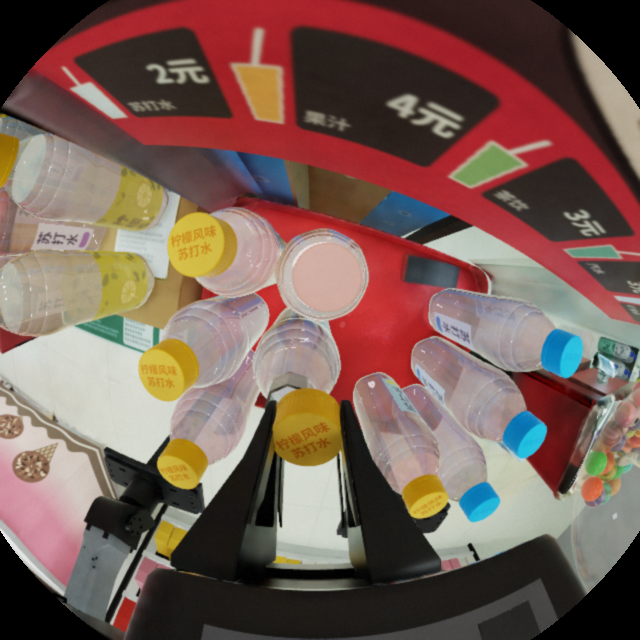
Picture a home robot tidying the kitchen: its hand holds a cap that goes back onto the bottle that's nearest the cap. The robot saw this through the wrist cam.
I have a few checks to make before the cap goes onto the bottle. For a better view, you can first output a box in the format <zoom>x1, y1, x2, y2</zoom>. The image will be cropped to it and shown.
<zoom>250, 340, 390, 480</zoom>
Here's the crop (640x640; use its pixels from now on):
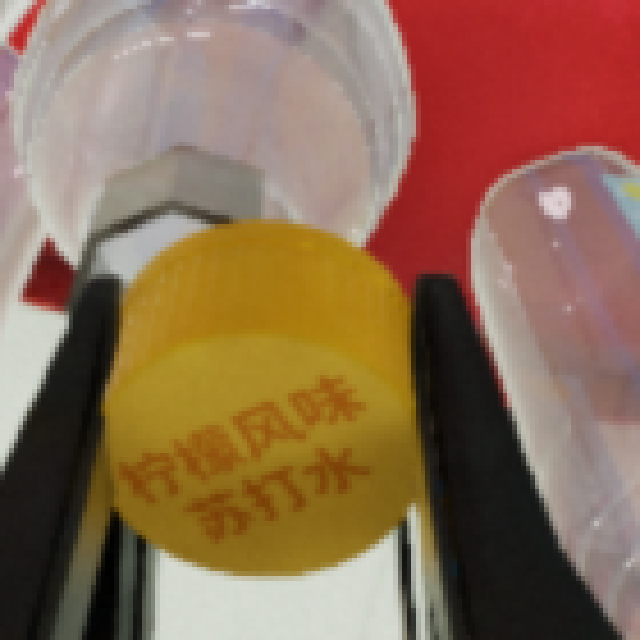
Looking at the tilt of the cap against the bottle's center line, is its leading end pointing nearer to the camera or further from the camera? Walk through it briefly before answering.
Leading end at [266, 352]
10 mm back along its center line: [262, 410]
If it were straight, that would be at [264, 406]
The difference has a component of 4.3 px further from the camera
At about 8.49 px/mm, that's 4.3 / 8.49 = 0.5 mm
Its back end leans asin(0.5 / 10) = 3° that way, so its leading end points nearer to the camera
Answer: Nearer
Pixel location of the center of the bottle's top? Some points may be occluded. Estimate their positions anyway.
[182, 308]
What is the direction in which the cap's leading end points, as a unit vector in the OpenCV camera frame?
[-0.01, -0.23, 0.97]
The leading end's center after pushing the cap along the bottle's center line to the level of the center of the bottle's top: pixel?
[266, 316]
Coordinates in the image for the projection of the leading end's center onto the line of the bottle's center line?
[176, 343]
